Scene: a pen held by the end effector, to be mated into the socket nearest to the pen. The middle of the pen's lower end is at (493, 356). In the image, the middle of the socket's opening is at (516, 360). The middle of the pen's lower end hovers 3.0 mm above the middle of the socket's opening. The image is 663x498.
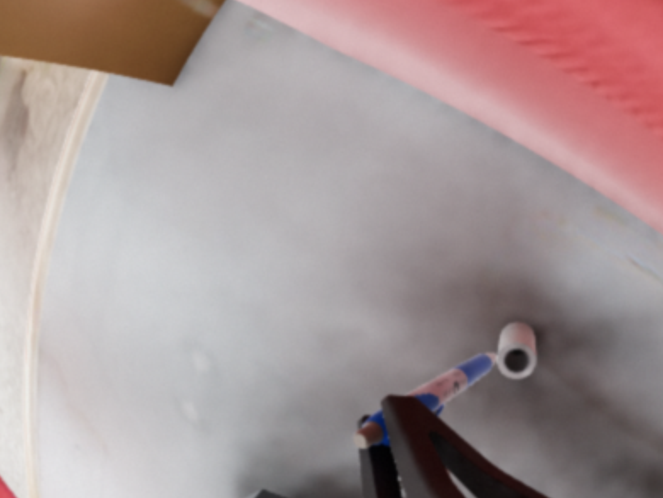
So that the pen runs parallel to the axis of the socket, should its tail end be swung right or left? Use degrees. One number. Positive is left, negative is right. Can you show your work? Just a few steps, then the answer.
Leading end at (493, 356)
50 mm back along its center line: (464, 375)
If it were straight, that would be at (486, 396)
The difference has a component of 23.5 px left
At about 2.3 px/mm, that's 23.5 / 2.3 = 10.2 mm
Its tail end leans asin(10.2 / 50) = 12° that way, so its leading end points right
Answer: -12

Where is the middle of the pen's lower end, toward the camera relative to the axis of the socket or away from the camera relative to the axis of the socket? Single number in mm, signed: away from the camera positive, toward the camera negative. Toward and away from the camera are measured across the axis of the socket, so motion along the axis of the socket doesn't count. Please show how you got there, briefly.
Leading end at (493, 356), socket at (516, 360)
Gap along the axis ≈ 3.0 mm
Pushed straight in, it lands at (493, 354)
Its miss has a component of 3.5 px toward the camera
Scale that way ≈ 1.72 px/mm
Offset = 3.5 / 1.72 = 2.0 mm
Answer: -2.0

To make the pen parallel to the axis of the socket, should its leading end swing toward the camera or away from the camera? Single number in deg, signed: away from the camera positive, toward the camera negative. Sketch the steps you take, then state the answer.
Leading end at (493, 356)
50 mm back along its center line: (464, 375)
If it were straight, that would be at (486, 396)
The difference has a component of 16.5 px toward the camera
At about 2.09 px/mm, that's 16.5 / 2.09 = 7.9 mm
Its tail end leans asin(7.9 / 50) = 9° that way, so its leading end points away from the camera
Answer: -9

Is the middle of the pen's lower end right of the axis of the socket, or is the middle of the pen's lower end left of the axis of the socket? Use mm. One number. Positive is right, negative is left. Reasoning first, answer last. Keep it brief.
Leading end at (493, 356), socket at (516, 360)
Gap along the axis ≈ 3.0 mm
Pushed straight in, it lands at (493, 354)
Its miss has a component of 23.6 px left
Scale that way ≈ 1.84 px/mm
Offset = 23.6 / 1.84 = 12.8 mm
Answer: -12.8
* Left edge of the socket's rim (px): (504, 359)
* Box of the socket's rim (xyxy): [504, 349, 528, 371]
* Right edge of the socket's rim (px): (528, 362)
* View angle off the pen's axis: 17°
